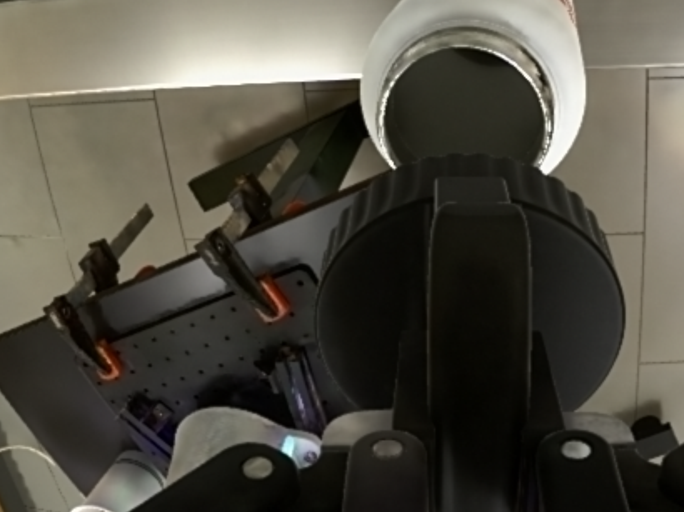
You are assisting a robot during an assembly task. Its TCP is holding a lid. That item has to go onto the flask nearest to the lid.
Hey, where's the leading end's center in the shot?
(467,282)
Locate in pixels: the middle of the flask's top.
(463,126)
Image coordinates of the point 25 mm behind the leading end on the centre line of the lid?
(468,344)
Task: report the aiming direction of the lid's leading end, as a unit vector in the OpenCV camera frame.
[-0.02, -0.38, 0.93]
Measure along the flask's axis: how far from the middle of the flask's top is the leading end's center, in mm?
102 mm
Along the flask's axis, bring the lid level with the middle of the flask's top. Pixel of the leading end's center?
(492,132)
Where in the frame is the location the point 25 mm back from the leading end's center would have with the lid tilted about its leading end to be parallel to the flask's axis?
(457,342)
